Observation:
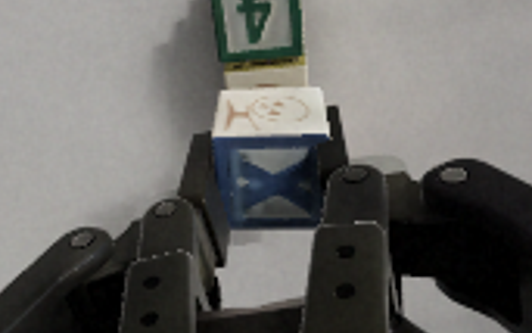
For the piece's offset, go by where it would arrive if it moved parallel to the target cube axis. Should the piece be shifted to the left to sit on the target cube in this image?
Yes
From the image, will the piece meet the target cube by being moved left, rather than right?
Yes
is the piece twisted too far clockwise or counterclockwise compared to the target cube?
clockwise
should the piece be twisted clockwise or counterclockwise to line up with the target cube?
counterclockwise
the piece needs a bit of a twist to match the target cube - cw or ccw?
ccw
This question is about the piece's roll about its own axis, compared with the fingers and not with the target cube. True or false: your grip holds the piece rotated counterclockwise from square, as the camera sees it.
False
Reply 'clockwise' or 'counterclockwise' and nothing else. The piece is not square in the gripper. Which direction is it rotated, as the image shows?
clockwise
